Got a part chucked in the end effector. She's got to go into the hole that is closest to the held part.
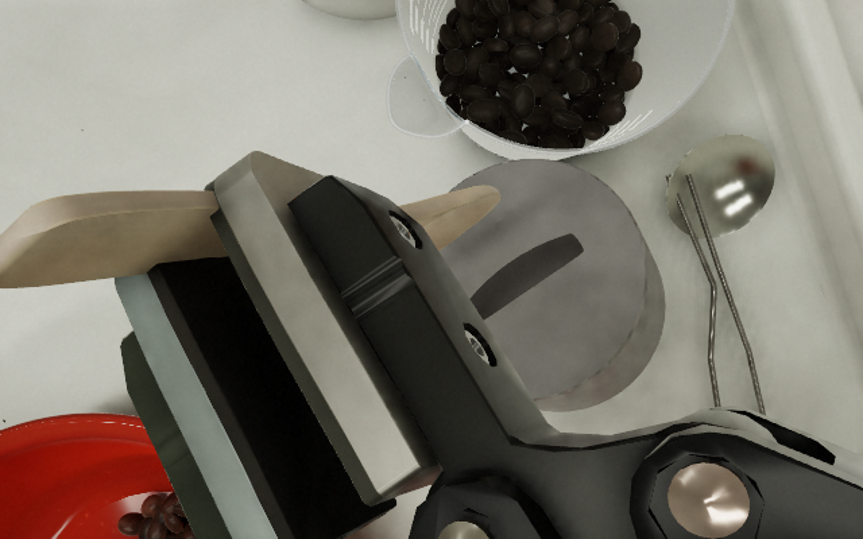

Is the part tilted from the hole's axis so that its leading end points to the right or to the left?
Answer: left
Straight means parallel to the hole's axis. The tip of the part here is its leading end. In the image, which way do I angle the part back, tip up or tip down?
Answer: Tip down
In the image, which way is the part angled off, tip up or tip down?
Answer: Tip up
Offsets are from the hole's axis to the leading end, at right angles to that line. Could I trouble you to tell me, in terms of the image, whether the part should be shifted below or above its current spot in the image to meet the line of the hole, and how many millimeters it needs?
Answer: Below, 5.5 mm
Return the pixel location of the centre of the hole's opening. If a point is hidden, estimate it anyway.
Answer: (519, 275)
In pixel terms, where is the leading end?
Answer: (459, 229)
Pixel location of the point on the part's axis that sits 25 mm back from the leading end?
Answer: (426, 230)
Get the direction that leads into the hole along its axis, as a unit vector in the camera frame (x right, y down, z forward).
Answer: [0.36, 0.22, 0.91]
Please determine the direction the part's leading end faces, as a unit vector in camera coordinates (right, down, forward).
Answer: [0.30, -0.05, 0.95]
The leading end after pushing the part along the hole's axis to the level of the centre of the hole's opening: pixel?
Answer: (494, 257)
